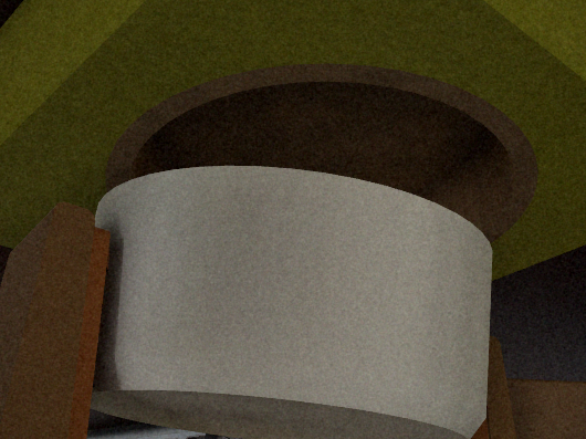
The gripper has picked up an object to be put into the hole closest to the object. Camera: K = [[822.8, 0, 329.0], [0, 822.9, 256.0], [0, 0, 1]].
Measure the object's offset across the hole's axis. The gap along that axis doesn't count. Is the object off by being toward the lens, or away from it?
Toward the lens, 3 mm.
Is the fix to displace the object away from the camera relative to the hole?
Yes
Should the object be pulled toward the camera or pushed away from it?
pushed
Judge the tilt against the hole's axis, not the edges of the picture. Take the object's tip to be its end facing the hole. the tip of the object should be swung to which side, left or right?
left
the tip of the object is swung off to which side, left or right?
right
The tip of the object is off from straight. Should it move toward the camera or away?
away
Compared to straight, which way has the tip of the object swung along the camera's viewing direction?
Toward the camera
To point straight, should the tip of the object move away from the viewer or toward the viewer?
away
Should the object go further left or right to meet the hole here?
right
